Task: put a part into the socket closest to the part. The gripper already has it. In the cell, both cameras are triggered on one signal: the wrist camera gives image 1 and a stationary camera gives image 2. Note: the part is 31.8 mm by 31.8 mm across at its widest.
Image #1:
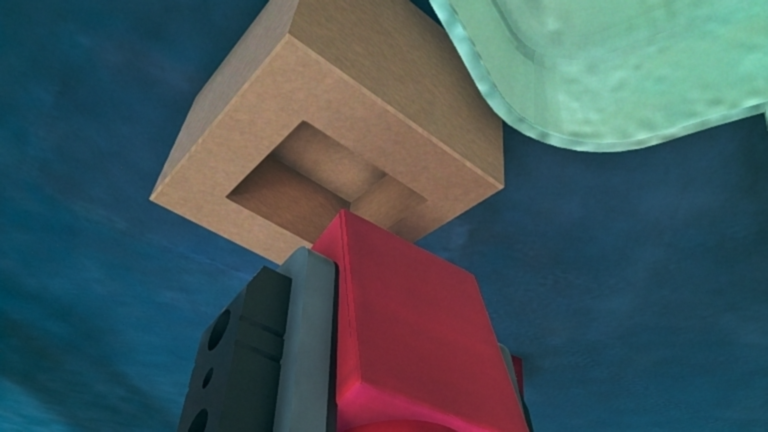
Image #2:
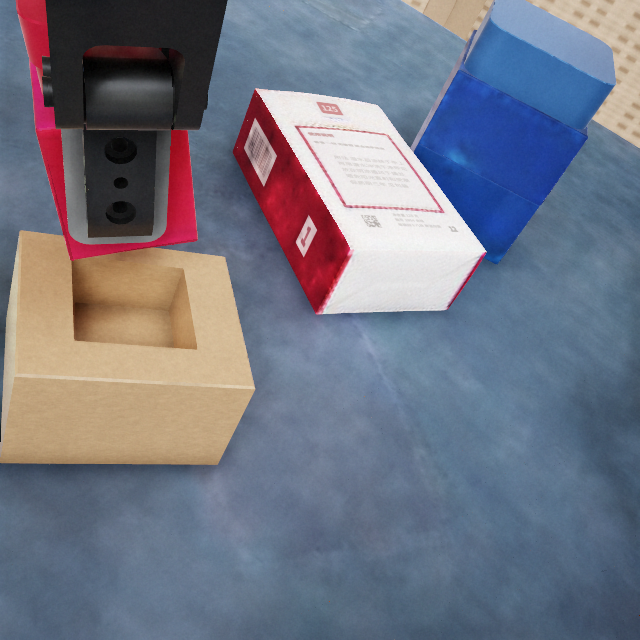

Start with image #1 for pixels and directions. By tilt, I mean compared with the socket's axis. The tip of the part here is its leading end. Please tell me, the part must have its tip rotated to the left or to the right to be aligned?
To the right.
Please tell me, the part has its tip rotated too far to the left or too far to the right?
Too far to the left.
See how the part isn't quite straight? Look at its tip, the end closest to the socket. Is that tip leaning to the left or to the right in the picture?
Left
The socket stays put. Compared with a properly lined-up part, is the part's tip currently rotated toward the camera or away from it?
The tip is rotated 17° away from the camera.
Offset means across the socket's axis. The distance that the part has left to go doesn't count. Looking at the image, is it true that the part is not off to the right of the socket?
No
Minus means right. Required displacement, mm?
11.7 mm
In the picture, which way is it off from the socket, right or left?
right
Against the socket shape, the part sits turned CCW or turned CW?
CCW
